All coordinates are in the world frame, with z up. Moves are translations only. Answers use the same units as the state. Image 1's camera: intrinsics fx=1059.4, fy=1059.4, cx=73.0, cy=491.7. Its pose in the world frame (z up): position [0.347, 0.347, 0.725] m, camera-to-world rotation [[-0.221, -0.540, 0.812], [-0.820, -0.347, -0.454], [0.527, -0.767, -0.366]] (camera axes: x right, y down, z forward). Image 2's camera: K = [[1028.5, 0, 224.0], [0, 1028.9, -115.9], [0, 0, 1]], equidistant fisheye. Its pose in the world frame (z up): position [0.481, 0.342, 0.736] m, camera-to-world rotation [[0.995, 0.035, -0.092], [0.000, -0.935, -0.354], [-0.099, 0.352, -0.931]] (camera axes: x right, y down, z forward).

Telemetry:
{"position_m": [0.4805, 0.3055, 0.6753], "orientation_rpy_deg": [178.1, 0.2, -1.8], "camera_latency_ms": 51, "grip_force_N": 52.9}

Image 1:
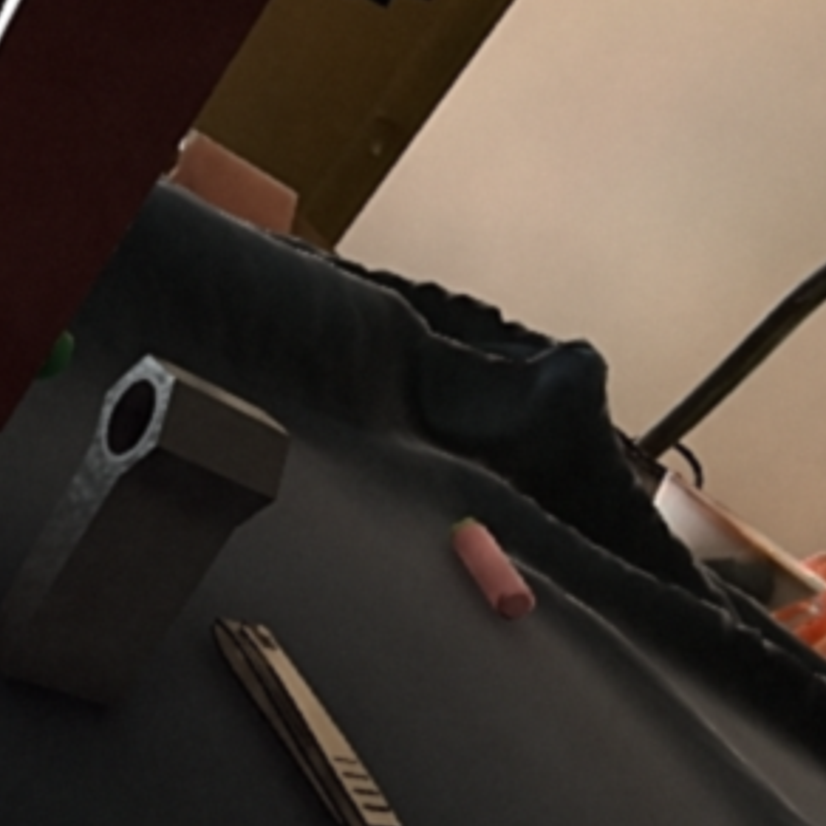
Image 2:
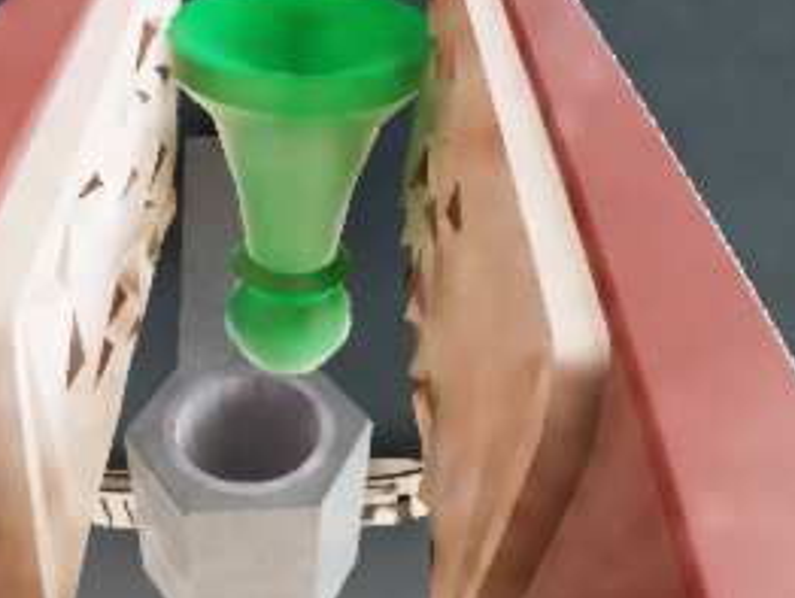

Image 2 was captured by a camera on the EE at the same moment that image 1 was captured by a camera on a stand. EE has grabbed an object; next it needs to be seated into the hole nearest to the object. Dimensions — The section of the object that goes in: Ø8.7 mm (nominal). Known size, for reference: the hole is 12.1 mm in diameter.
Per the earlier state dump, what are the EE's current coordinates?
[0.4805, 0.3055, 0.6753]
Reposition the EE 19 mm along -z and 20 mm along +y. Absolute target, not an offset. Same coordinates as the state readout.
[0.4805, 0.3255, 0.6563]
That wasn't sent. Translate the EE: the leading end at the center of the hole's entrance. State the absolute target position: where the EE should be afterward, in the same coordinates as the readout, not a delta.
[0.4777, 0.2931, 0.6722]
